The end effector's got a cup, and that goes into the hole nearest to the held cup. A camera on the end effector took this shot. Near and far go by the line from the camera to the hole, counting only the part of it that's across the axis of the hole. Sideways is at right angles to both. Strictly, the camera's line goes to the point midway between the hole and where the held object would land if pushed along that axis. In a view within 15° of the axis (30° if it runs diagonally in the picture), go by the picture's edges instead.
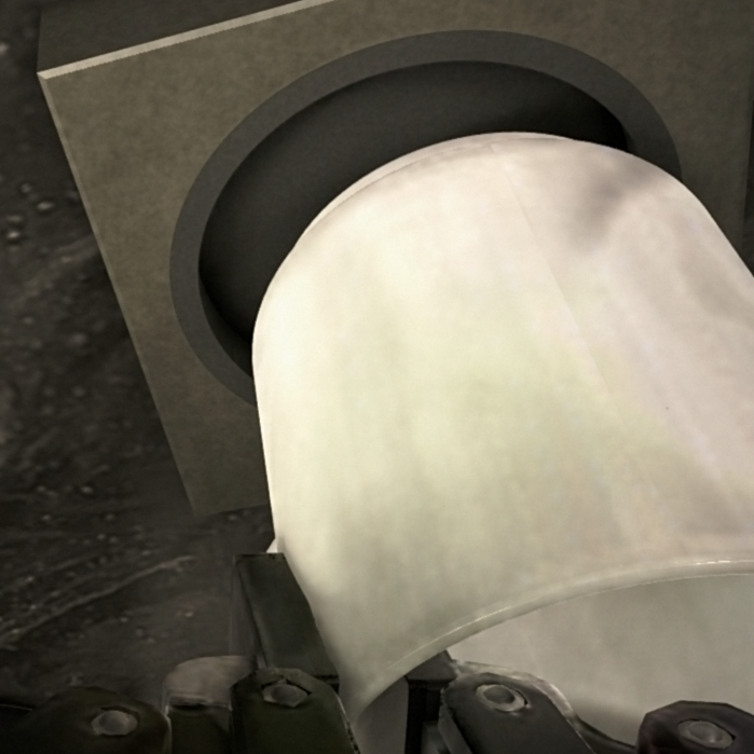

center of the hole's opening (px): (418, 261)
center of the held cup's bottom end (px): (465, 293)
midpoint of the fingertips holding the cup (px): (306, 619)
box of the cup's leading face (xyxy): [273, 127, 666, 427]
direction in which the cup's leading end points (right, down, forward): [0.02, -0.67, 0.74]
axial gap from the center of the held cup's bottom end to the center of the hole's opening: 3.0 mm
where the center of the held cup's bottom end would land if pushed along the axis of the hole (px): (461, 283)
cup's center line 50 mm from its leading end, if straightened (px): (547, 511)

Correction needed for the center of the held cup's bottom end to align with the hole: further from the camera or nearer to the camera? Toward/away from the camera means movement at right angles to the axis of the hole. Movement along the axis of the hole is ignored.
nearer

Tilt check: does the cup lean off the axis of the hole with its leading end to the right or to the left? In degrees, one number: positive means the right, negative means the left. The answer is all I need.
0

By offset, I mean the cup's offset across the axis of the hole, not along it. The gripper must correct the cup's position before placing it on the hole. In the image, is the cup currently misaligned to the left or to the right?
To the right

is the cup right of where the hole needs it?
yes

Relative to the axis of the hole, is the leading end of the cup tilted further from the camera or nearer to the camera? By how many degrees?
0 degrees
